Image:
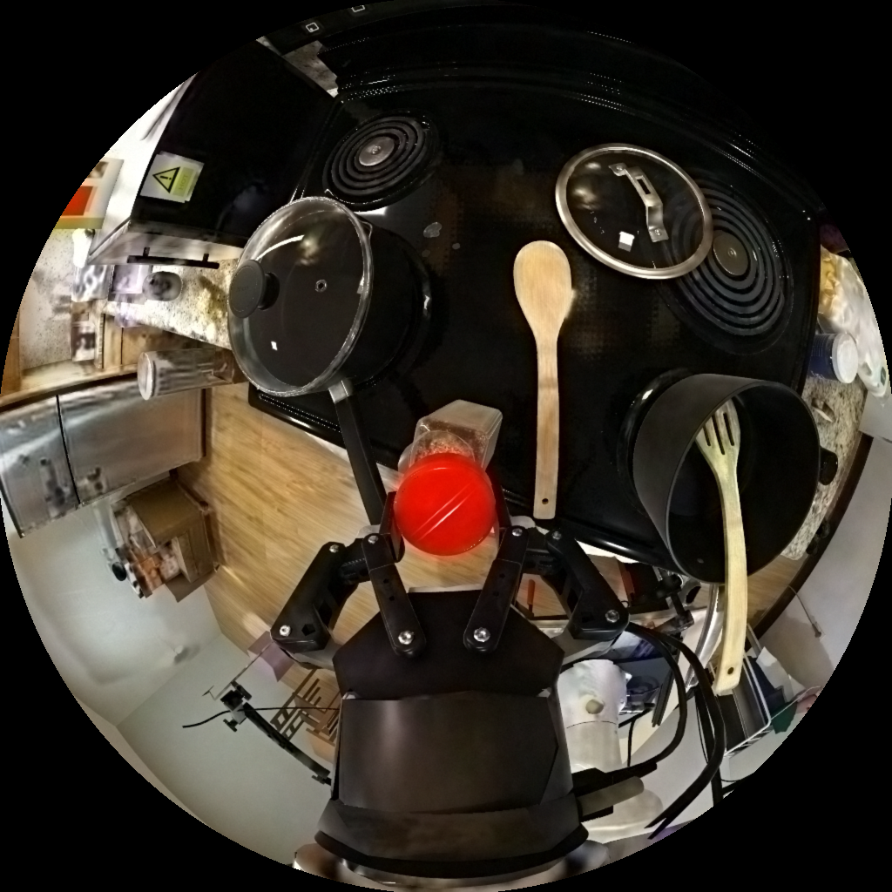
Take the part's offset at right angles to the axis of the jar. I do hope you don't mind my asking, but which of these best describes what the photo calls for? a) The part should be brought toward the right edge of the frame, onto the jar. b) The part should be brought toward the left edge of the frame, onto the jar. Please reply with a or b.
b
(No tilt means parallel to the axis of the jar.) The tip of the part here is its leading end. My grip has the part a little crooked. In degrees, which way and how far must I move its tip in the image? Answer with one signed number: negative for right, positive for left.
-15.6°
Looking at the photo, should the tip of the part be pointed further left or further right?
It should be pointed further right.
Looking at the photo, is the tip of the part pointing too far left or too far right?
It's pointing too far left.
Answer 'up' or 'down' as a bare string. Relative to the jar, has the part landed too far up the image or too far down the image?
down
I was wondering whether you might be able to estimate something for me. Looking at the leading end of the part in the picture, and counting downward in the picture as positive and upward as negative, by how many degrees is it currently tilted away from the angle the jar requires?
+3.2°
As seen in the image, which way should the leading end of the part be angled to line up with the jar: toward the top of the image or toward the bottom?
top
